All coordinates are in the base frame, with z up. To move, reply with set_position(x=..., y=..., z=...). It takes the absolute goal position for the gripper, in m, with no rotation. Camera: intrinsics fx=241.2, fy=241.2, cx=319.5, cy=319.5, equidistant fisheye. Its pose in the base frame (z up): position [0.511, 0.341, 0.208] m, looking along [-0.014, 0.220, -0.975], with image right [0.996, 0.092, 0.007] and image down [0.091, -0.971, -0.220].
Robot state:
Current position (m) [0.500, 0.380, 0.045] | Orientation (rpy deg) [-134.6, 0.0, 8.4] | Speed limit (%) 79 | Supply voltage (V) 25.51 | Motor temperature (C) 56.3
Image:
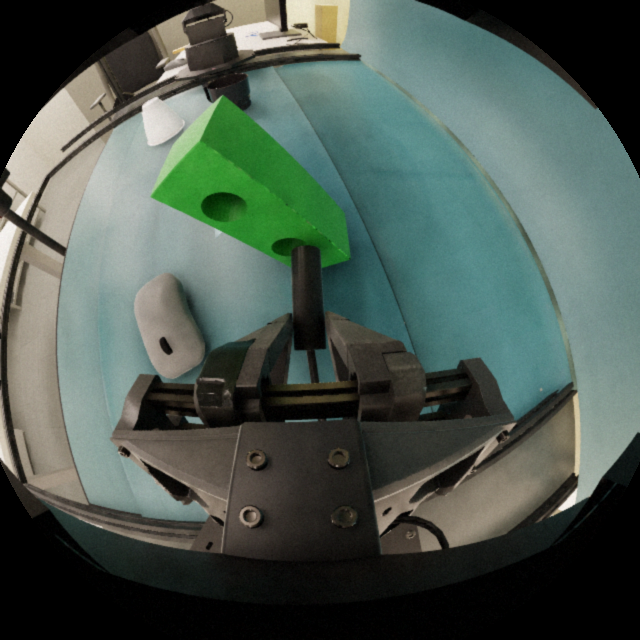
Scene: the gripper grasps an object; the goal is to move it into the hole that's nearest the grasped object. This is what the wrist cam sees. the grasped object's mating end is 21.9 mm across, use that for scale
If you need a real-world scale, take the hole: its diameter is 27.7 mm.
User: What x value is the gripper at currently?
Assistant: 0.500
